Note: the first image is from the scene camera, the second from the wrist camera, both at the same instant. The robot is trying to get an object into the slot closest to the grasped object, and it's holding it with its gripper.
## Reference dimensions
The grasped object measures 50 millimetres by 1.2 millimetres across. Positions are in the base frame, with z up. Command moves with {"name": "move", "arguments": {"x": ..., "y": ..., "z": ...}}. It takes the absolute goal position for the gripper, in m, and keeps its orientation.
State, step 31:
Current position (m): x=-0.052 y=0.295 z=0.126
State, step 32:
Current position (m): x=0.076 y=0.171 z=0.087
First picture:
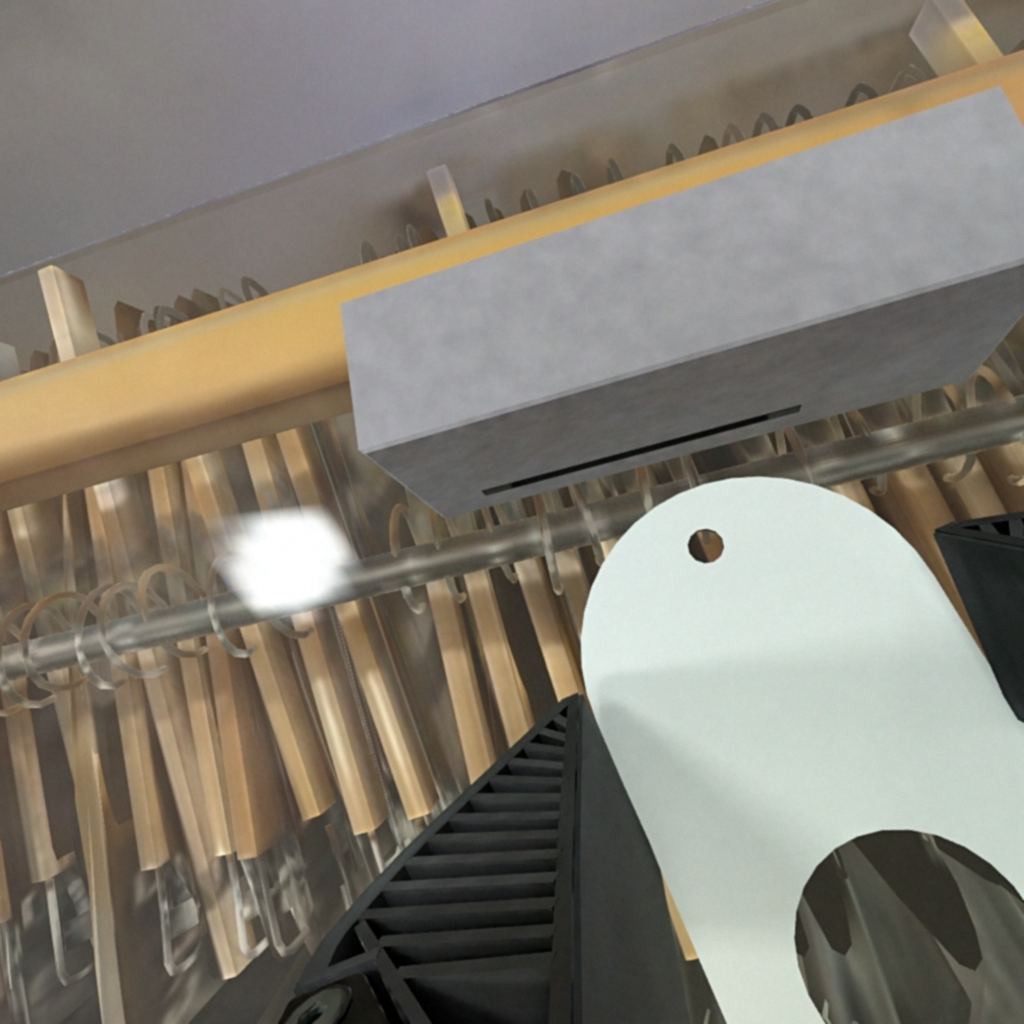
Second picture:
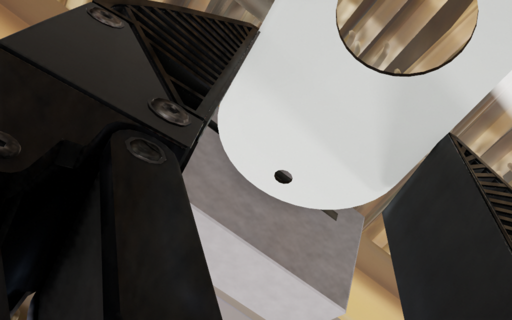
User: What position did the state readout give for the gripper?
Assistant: x=0.076 y=0.171 z=0.087

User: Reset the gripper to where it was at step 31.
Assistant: {"name": "move", "arguments": {"x": -0.052, "y": 0.295, "z": 0.126}}

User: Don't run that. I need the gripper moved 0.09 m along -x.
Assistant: {"name": "move", "arguments": {"x": -0.014, "y": 0.171, "z": 0.087}}
